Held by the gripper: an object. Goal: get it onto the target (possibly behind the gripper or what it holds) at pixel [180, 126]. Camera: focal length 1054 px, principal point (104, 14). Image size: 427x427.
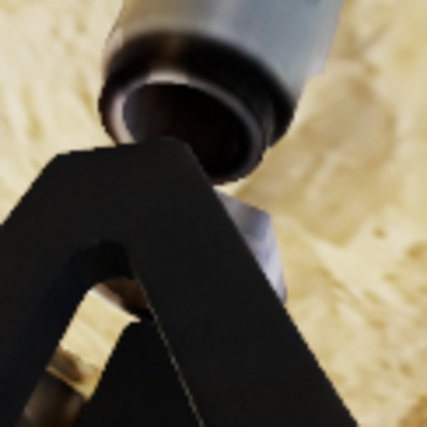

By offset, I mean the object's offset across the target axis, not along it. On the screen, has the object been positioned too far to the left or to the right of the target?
It has been positioned too far to the right.

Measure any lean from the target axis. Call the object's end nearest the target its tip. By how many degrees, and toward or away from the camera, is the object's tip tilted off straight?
3 degrees, toward the camera.

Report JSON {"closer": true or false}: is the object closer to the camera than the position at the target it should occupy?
{"closer": false}
